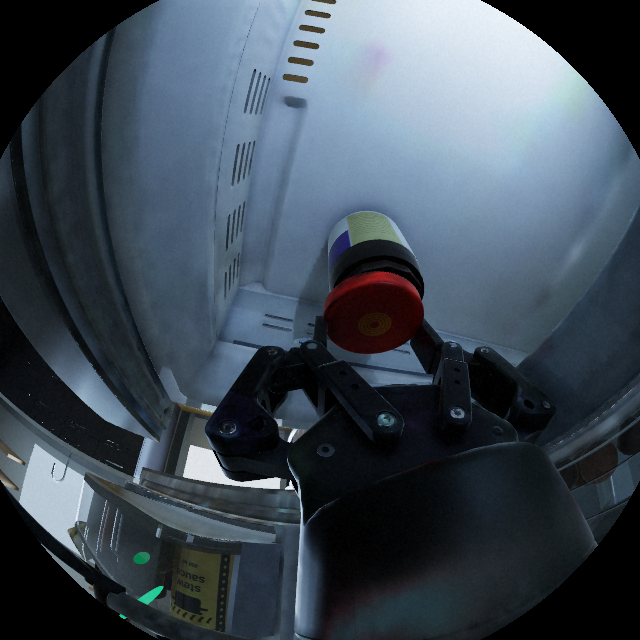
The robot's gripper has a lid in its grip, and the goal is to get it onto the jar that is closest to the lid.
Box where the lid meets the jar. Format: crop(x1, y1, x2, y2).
crop(260, 170, 440, 350)
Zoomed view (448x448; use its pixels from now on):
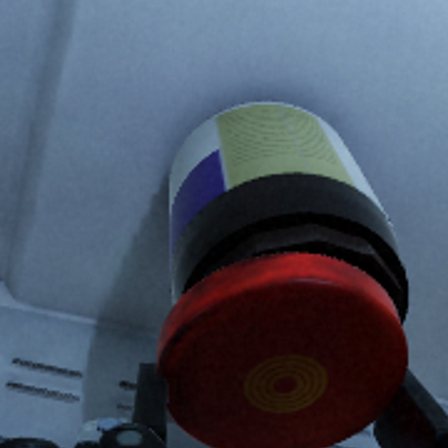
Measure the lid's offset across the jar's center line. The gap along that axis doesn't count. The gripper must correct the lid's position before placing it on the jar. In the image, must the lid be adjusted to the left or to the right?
To the right
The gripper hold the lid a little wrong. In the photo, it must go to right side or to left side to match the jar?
Right side
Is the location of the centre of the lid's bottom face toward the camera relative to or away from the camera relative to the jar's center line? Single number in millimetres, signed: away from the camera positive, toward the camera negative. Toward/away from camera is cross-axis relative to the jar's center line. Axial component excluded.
+1.2
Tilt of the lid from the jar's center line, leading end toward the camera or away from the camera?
toward
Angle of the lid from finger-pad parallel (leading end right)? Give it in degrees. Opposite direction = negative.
0
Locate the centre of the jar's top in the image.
[300, 333]
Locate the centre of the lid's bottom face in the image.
[280, 353]
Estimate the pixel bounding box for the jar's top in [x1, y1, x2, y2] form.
[193, 242, 404, 407]
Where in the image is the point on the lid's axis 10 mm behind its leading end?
[285, 382]
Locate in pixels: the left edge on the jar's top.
[195, 356]
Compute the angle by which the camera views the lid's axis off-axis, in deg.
45 degrees
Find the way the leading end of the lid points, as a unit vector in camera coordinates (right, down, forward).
[0.02, -0.72, 0.69]
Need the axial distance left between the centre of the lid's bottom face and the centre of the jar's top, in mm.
4.5 mm
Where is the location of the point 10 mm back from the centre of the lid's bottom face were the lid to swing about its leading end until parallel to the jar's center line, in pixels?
[285, 381]
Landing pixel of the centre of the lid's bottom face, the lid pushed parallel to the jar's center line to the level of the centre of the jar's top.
[277, 342]
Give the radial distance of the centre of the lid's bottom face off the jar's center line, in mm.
6.5 mm
